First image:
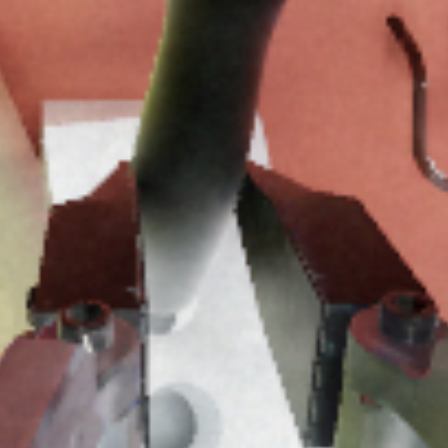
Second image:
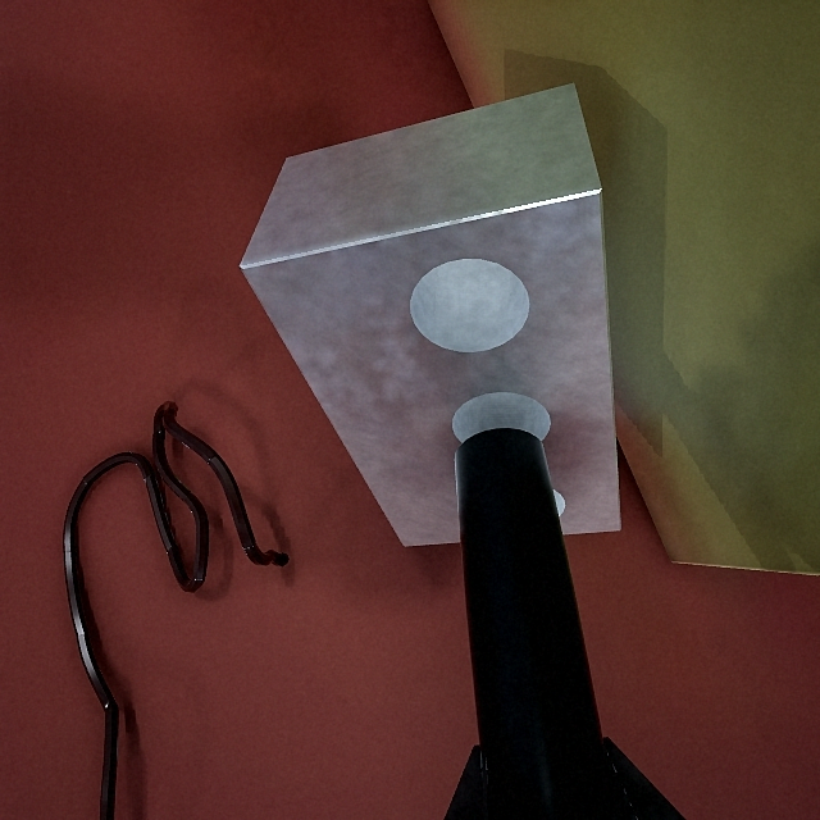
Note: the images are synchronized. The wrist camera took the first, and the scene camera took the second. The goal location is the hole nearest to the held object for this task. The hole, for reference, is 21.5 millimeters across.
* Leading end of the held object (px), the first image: [163, 278]
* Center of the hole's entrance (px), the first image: [157, 293]
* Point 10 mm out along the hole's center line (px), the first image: [164, 286]
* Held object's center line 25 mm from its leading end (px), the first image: [169, 248]
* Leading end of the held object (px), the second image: [498, 451]
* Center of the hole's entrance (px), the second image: [500, 425]
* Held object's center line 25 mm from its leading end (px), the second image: [514, 559]
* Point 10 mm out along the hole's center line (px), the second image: [501, 461]
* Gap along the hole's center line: 0.0050 m
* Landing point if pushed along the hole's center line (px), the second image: [498, 433]
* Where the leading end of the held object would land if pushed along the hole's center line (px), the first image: [160, 282]
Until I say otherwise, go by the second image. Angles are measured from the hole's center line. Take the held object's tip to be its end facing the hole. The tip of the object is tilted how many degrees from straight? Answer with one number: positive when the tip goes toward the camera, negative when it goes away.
+5°
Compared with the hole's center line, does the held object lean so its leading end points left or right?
Left
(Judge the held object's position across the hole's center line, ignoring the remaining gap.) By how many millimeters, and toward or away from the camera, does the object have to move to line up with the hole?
3.0 mm toward the camera.
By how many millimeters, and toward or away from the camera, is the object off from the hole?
3.0 mm away from the camera.
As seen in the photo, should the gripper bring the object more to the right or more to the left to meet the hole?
It should bring it more to the right.
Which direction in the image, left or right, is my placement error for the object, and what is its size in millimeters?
Left, 0.7 mm
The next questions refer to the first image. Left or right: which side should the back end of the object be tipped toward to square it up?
Right
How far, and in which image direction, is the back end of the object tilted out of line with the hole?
6° to the left
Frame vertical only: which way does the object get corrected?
Toward the bottom
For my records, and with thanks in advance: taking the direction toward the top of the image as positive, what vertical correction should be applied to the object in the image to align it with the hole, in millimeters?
-3.0 mm
